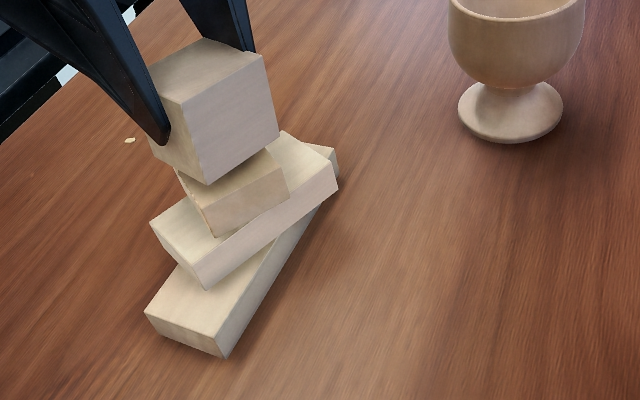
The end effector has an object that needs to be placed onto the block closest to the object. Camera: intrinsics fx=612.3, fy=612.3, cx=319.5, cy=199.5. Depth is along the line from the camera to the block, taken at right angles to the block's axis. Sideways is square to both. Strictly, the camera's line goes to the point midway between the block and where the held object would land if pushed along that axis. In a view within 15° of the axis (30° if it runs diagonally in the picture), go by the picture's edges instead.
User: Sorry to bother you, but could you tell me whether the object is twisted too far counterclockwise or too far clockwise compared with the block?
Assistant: Counterclockwise
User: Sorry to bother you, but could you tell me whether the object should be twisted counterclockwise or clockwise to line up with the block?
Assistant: Clockwise
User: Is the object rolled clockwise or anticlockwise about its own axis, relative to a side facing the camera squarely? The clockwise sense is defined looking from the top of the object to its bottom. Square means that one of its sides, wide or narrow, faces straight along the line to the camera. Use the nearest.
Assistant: Anticlockwise
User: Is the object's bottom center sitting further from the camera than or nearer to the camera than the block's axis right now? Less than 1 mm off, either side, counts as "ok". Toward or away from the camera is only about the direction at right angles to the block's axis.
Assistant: ok
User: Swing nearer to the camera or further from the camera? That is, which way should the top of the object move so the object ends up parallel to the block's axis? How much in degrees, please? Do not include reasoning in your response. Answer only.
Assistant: Nearer, 6.3°
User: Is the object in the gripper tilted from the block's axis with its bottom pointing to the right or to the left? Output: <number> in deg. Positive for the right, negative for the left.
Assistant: -4.0
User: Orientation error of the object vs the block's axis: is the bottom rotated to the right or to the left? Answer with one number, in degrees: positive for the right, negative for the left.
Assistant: -4.0
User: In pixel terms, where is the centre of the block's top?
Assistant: [223, 162]
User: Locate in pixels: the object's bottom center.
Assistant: [217, 147]
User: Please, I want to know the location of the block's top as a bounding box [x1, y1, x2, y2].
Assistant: [168, 121, 282, 209]
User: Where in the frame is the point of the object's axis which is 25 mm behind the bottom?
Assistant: [194, 76]
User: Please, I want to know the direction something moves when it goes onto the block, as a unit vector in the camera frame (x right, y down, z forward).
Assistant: [0.18, 0.68, 0.71]
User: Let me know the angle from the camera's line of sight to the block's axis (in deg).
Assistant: 50.9°
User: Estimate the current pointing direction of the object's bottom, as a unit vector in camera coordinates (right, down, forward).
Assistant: [0.16, 0.77, 0.62]
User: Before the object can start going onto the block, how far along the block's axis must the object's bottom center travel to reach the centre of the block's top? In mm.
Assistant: 7 mm
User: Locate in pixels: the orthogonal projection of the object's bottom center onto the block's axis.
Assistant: [216, 146]
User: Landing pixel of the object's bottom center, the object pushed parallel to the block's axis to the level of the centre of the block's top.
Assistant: [223, 162]
